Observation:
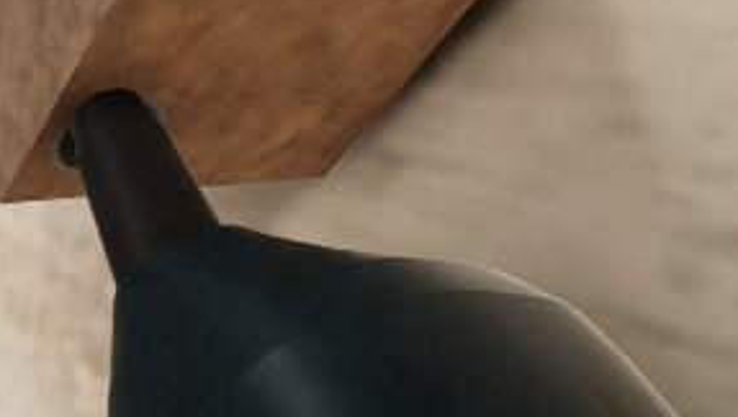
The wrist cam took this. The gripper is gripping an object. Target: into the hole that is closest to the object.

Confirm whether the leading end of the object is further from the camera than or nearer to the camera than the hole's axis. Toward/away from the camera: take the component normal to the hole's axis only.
nearer
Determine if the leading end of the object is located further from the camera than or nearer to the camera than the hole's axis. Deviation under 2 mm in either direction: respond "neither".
nearer
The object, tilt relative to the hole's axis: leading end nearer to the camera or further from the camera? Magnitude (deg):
further, 6°
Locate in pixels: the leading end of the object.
(106, 114)
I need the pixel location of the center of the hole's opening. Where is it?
(108, 136)
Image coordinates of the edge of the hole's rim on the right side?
(158, 113)
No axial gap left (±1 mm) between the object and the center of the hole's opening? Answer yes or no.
yes
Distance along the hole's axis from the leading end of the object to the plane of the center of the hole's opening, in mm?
1 mm
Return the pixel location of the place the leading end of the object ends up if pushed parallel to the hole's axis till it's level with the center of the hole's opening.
(105, 111)
